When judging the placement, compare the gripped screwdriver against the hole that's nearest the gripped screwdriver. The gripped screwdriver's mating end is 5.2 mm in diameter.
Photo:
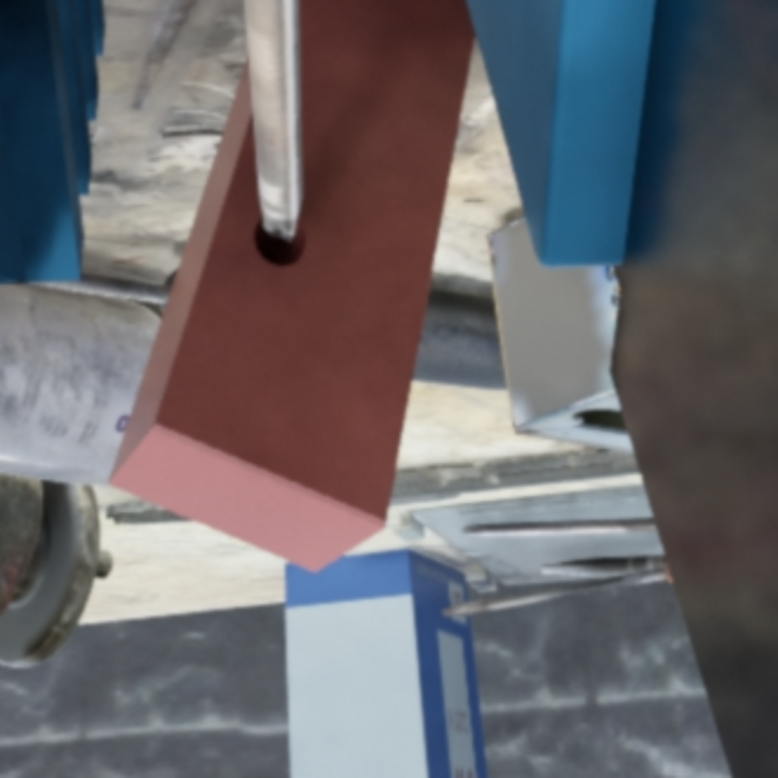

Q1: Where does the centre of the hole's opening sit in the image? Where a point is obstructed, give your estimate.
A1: (280, 237)
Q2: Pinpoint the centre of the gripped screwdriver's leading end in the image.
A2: (283, 233)
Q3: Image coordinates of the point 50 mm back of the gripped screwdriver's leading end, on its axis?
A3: (275, 54)
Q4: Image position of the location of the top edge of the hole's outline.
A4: (279, 210)
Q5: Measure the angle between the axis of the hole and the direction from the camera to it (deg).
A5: 25.4 deg
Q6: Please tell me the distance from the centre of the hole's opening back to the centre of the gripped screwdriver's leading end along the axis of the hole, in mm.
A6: 2.3 mm
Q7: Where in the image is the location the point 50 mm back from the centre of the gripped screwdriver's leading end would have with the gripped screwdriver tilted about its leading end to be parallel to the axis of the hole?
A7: (417, 58)
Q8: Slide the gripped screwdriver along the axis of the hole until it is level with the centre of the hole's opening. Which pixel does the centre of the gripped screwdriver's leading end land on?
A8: (278, 239)
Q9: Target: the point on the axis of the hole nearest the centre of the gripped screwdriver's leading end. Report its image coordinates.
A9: (285, 231)
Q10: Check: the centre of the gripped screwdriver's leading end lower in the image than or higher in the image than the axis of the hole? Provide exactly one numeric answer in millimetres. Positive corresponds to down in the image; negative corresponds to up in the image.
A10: 0.3
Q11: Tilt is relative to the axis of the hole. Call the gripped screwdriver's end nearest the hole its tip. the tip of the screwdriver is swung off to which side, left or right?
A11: right
